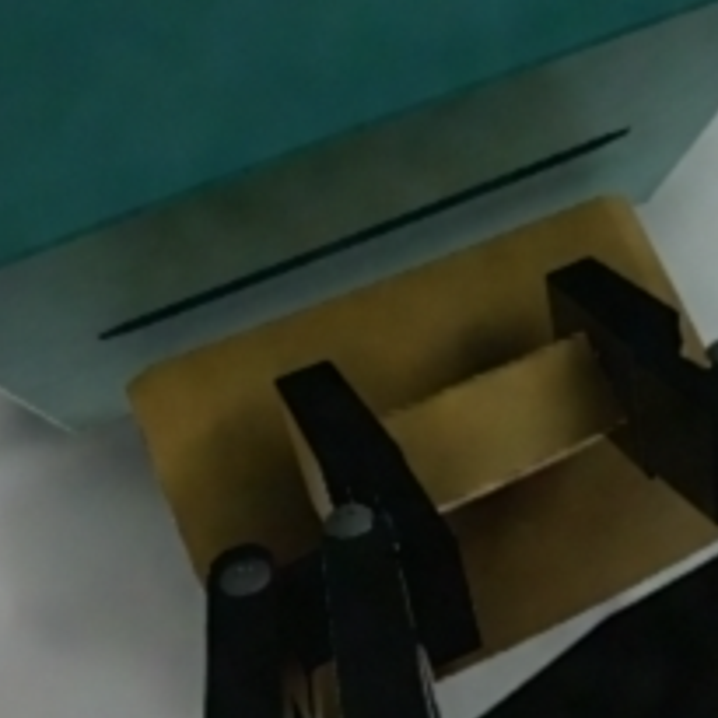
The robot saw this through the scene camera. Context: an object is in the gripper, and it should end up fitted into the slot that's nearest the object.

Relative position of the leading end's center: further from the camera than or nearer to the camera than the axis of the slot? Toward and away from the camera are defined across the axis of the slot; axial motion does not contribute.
further
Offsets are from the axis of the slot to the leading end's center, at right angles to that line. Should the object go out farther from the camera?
No
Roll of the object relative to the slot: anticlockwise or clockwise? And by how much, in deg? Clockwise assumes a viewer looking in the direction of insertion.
4° clockwise
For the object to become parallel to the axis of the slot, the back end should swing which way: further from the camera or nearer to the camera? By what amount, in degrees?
1° further
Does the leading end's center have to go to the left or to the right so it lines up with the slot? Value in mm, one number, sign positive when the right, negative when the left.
1
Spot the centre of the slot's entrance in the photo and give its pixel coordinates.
(377, 230)
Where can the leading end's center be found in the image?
(387, 281)
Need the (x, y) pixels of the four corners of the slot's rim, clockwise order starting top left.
(94, 333), (634, 122), (624, 138), (103, 342)
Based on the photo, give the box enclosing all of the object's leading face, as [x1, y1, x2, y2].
[121, 185, 624, 382]
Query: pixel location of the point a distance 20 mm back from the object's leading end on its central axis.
(451, 424)
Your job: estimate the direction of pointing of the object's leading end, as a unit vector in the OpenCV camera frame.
[-0.40, -0.85, 0.34]
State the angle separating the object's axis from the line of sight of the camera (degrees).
75
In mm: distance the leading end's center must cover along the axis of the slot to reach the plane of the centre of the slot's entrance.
4 mm
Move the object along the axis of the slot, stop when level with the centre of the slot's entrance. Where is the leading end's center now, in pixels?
(373, 251)
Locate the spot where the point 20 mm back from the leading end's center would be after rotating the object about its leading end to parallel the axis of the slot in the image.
(451, 424)
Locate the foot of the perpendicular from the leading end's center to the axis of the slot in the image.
(391, 263)
